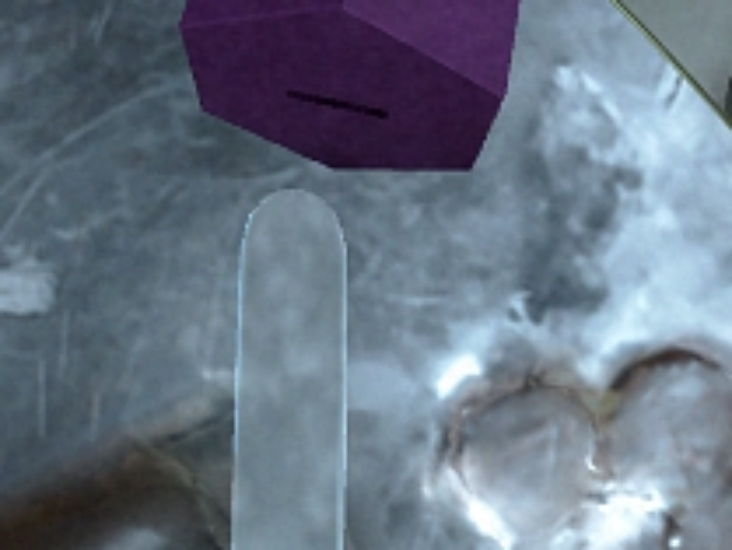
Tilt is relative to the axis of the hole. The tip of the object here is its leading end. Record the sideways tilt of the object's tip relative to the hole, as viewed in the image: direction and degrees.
Left, 13°
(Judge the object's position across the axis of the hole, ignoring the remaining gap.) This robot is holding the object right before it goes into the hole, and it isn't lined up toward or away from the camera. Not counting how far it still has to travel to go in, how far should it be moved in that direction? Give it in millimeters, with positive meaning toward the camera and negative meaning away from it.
-2 mm
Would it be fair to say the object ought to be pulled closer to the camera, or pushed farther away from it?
pushed
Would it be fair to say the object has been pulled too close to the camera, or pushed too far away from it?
pulled
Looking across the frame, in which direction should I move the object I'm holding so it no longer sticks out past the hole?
To the right.
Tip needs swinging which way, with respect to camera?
Toward the camera.
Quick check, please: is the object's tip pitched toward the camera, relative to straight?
No
